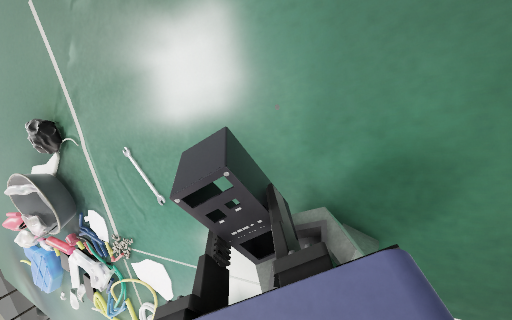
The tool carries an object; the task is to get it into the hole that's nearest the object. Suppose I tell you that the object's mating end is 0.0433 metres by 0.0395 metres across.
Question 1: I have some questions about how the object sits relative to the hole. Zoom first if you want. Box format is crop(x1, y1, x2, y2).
crop(120, 70, 370, 320)
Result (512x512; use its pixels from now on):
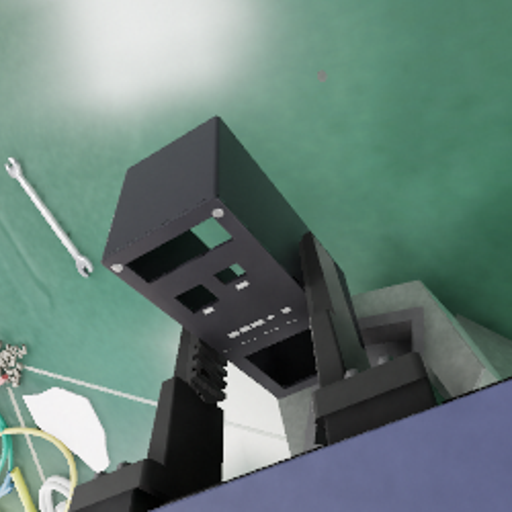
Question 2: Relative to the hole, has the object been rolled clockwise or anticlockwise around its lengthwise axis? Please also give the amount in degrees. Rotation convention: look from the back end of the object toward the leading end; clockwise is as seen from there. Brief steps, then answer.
Across its leading end, its midline runs from (273, 350) to (356, 314)
Matched to the hole, that would run from (274, 336) to (357, 329)
So it's rolled about 19° anticlockwise
=> 19° anticlockwise
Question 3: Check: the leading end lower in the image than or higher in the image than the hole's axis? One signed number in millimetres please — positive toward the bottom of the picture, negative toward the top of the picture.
-2.8
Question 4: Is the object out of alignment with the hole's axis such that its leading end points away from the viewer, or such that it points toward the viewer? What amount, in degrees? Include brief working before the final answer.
If it were straight, the object would be seen about 47° from end-on
It's seen about 40° from end-on
Its back end leans 47 - 40 = 7° toward the viewer, so its leading end points away from the viewer
=> 7° away
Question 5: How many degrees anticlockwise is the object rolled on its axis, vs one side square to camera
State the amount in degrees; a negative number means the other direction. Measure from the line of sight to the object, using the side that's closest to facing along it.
-29
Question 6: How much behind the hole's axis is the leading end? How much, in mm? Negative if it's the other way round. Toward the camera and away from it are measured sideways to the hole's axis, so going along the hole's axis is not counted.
18.2
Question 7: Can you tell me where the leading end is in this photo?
(314, 333)
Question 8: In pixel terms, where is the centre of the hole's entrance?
(364, 380)
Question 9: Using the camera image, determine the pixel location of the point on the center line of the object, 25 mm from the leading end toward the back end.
(283, 302)
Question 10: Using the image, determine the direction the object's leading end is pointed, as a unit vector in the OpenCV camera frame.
[0.51, 0.65, 0.56]
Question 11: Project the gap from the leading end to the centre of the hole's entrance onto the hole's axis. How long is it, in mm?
19.4 mm
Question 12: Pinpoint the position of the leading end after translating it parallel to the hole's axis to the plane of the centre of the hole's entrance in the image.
(340, 353)
